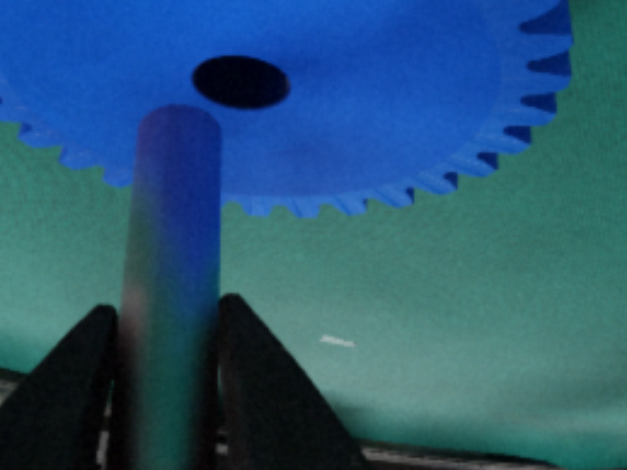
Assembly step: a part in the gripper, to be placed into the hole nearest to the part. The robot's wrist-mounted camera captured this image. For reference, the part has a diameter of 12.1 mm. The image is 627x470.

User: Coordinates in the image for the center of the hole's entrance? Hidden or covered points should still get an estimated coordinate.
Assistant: (241, 84)

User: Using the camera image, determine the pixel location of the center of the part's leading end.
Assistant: (179, 132)

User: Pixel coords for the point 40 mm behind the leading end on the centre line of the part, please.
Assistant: (165, 387)

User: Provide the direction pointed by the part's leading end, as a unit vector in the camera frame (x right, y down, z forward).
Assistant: [0.03, -0.70, 0.72]

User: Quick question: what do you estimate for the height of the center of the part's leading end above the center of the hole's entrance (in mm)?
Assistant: 10 mm

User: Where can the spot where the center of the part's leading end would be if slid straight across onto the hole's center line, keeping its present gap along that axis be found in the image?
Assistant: (233, 141)

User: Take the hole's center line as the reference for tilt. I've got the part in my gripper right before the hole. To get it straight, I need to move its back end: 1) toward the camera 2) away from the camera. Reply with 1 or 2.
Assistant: 2

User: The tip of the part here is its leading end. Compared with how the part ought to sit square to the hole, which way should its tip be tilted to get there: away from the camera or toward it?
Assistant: Toward it

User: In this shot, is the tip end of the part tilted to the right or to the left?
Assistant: It's tilted to the left.

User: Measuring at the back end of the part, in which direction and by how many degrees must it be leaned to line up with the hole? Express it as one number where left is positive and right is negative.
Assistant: +5°
